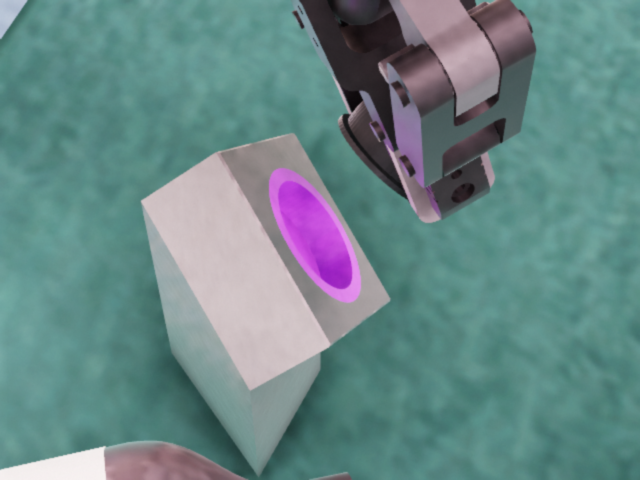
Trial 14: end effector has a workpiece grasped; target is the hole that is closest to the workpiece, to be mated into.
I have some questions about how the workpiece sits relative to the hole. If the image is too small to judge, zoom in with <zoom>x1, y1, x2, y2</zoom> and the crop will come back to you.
<zoom>210, 50, 530, 370</zoom>
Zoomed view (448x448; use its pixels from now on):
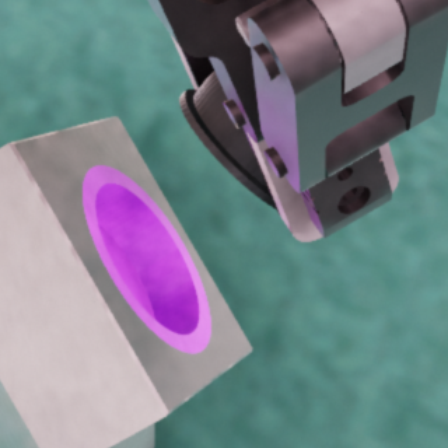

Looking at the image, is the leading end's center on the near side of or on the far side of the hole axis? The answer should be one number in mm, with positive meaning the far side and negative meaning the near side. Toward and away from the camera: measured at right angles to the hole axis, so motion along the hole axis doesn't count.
+5

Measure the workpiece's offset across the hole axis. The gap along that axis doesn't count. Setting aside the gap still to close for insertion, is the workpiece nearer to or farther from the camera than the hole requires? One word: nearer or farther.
farther

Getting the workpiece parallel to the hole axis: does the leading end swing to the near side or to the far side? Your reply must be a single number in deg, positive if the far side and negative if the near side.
+3

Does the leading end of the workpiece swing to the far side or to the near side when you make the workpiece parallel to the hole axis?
Far side

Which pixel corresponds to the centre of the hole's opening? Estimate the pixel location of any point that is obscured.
[148, 258]

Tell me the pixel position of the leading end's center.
[240, 154]

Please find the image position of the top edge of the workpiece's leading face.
[182, 94]

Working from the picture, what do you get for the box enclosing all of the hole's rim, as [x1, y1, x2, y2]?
[95, 183, 199, 334]

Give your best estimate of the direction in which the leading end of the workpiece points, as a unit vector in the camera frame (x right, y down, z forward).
[-0.67, 0.67, 0.31]

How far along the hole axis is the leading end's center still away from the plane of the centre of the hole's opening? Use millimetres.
25 mm

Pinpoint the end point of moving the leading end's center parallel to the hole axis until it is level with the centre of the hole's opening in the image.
[136, 218]

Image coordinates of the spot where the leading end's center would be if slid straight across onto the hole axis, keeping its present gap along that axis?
[255, 195]
